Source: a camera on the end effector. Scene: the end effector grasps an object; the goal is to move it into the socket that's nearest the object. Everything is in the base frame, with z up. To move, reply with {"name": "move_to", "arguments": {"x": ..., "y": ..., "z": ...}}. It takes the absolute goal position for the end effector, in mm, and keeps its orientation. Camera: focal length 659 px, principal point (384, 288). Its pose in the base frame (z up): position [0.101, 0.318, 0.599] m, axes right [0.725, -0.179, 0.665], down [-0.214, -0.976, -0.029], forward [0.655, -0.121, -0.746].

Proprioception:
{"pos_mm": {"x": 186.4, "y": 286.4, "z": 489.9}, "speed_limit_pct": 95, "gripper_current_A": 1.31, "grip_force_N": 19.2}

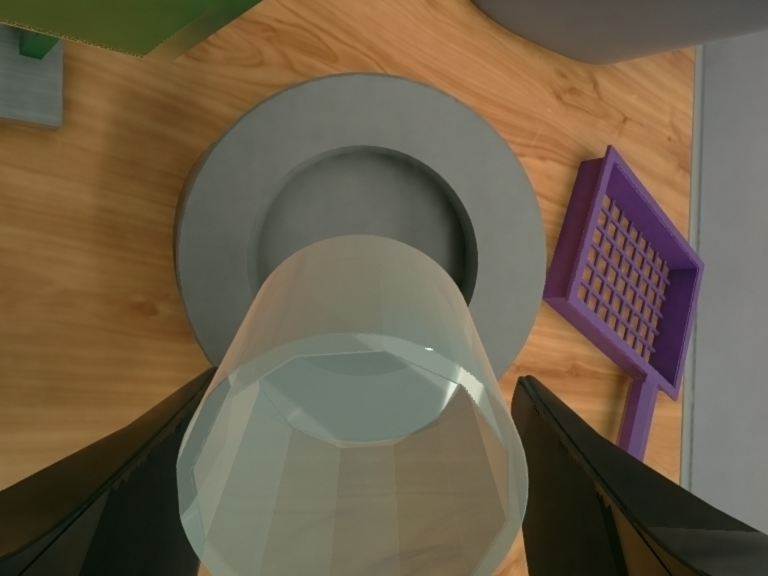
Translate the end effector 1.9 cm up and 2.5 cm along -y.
{"name": "move_to", "arguments": {"x": 186.4, "y": 261.4, "z": 508.9}}
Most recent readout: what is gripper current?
1.31 A
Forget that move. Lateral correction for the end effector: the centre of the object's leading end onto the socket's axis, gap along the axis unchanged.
{"name": "move_to", "arguments": {"x": 189.9, "y": 306.6, "z": 492.9}}
